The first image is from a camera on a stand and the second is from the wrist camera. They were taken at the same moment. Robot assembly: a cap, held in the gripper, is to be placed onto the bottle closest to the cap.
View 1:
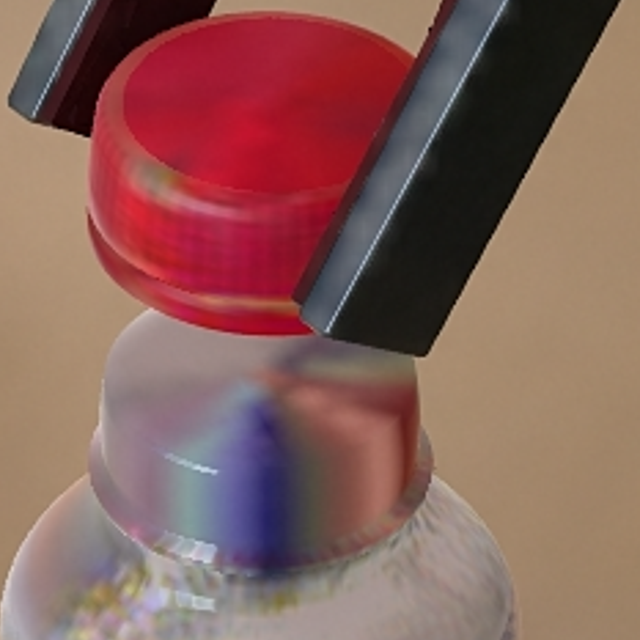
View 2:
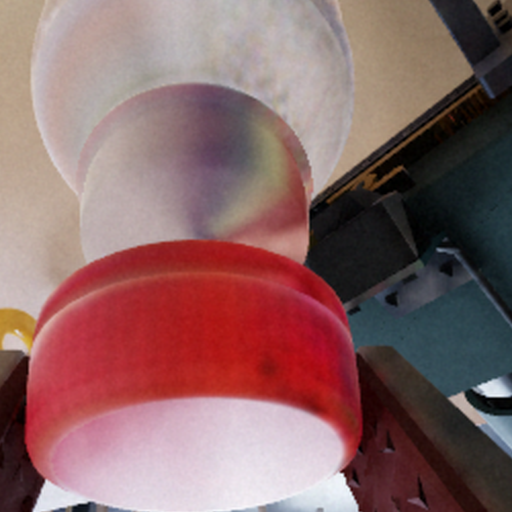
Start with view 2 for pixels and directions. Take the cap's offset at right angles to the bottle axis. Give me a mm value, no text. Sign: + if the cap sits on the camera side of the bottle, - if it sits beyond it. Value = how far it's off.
1.5
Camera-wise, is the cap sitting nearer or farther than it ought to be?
nearer
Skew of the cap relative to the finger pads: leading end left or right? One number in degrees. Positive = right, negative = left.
0
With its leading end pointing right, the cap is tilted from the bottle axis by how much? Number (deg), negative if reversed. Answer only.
-1
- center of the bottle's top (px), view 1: [260, 372]
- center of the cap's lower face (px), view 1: [269, 227]
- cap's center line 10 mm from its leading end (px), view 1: [271, 155]
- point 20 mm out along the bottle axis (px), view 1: [260, 229]
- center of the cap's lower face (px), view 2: [195, 348]
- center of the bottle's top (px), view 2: [196, 253]
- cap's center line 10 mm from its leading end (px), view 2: [197, 414]
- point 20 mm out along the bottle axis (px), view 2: [196, 358]
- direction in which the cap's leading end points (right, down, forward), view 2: [-0.06, -0.84, 0.53]
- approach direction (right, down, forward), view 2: [-0.04, -0.84, 0.54]
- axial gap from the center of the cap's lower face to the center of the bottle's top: 19.5 mm
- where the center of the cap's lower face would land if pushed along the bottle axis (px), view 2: [195, 246]
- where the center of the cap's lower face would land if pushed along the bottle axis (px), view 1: [269, 366]
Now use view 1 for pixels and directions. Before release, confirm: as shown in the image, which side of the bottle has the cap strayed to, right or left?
Right
